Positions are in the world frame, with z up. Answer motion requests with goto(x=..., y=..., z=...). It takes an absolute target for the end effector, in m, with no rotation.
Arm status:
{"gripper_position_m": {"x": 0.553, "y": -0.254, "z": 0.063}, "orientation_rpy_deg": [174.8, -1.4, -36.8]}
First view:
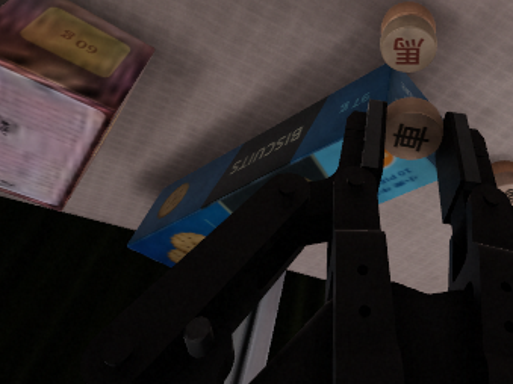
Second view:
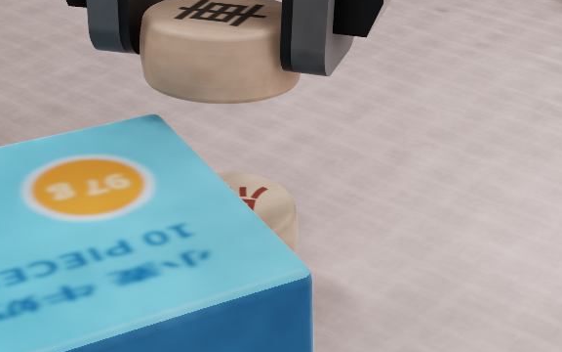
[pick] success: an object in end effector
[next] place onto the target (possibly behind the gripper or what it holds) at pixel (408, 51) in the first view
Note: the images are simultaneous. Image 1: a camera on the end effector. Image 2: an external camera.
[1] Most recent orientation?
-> [174.8, -1.4, -36.8]
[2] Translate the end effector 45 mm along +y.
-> goto(x=0.553, y=-0.209, z=0.063)
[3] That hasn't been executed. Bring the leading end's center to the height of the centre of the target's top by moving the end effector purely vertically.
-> goto(x=0.553, y=-0.254, z=0.033)
